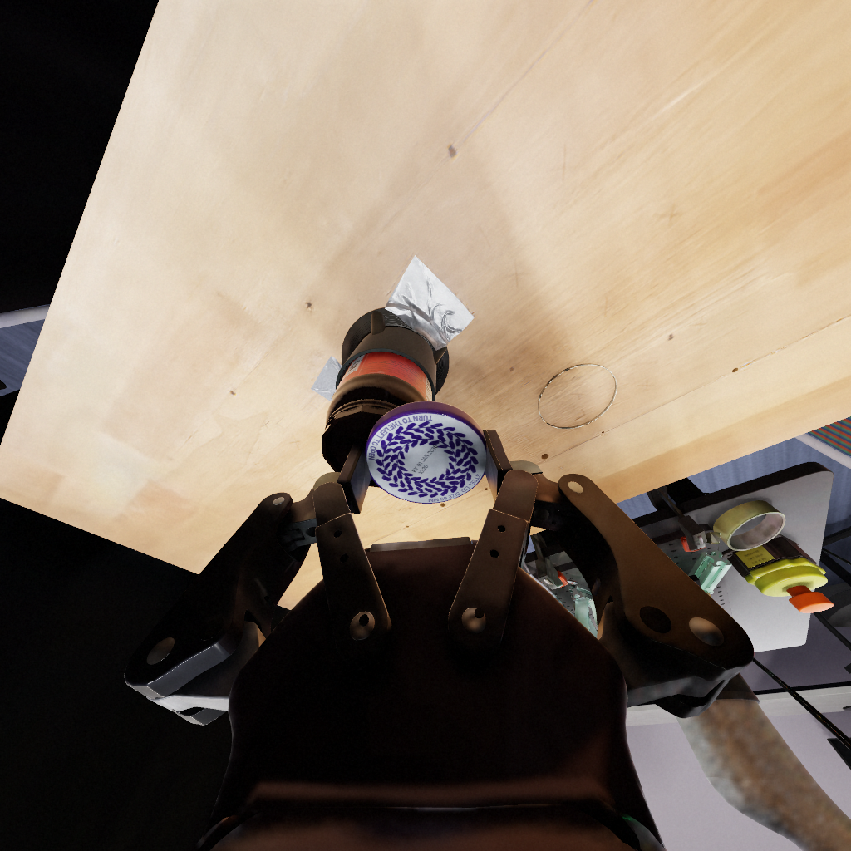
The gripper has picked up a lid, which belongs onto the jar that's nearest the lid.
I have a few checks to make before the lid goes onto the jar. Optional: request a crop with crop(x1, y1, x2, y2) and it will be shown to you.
crop(250, 210, 670, 630)
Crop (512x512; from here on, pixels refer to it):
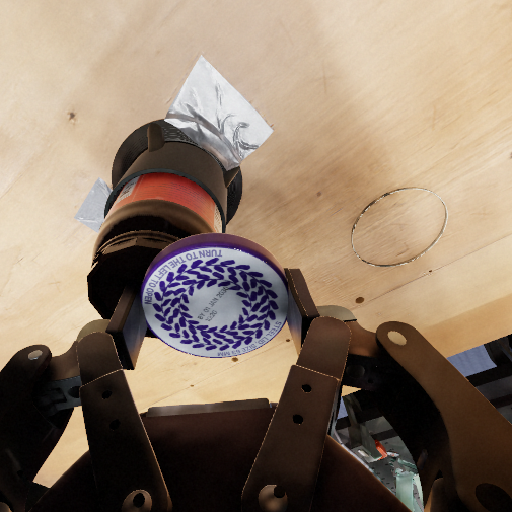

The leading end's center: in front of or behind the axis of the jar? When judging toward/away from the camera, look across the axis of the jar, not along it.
in front

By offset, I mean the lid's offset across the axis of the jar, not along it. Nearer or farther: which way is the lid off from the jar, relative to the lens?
Nearer

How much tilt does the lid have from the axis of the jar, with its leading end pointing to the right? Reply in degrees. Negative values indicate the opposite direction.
0

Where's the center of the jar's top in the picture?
(148, 297)

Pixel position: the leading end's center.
(215, 294)

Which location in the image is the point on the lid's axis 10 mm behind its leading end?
(215, 309)

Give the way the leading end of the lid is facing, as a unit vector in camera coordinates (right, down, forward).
[0.01, -0.57, 0.82]

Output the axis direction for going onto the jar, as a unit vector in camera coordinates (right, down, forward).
[0.01, -0.59, 0.81]

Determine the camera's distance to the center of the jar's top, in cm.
16.1 cm

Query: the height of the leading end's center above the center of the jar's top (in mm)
4.9

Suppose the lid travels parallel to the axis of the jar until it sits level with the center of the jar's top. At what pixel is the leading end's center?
(215, 287)

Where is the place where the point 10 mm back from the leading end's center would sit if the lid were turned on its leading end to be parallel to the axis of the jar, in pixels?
(215, 309)
